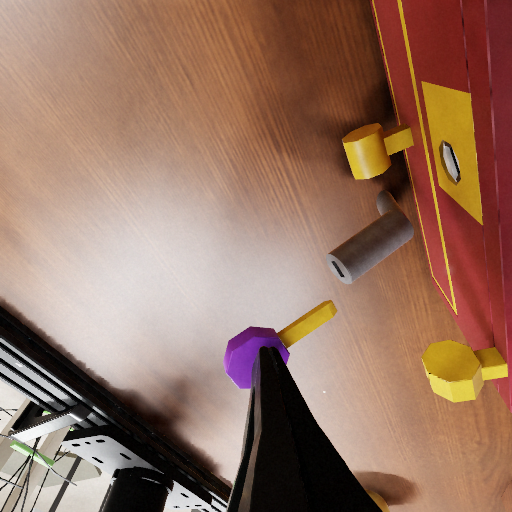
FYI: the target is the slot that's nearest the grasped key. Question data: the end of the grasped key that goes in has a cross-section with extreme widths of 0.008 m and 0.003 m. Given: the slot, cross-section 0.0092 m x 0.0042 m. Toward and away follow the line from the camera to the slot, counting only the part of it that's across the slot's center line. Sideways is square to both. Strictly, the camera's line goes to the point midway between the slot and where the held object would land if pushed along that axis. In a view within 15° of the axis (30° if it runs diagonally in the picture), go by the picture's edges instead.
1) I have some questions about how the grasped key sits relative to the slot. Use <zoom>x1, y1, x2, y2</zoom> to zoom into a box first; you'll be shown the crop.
<zoom>250, 180, 430, 360</zoom>
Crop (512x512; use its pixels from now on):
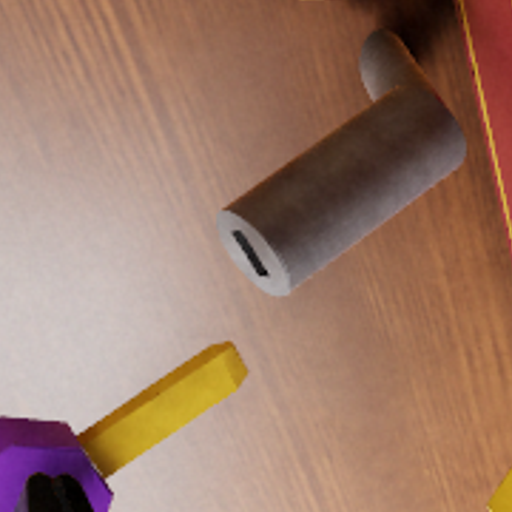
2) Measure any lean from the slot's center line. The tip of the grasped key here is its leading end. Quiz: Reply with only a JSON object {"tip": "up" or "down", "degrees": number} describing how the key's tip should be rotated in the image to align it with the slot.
{"tip": "up", "degrees": 2}
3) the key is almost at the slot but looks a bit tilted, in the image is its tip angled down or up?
its tip is angled down.
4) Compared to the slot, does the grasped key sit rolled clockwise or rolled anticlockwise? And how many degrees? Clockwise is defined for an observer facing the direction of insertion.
Clockwise, 21 degrees
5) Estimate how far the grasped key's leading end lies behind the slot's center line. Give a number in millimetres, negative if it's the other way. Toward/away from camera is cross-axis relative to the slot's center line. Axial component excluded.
-5
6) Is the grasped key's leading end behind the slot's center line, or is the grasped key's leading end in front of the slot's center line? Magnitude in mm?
In front, 5 mm
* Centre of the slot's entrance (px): [250, 254]
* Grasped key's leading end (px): [240, 356]
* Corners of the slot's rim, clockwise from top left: [230, 231], [241, 230], [271, 277], [259, 276]
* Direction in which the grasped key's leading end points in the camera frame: [0.84, -0.55, 0.05]
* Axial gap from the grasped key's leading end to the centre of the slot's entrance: 14 mm
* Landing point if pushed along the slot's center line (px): [308, 305]
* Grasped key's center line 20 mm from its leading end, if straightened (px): [136, 434]
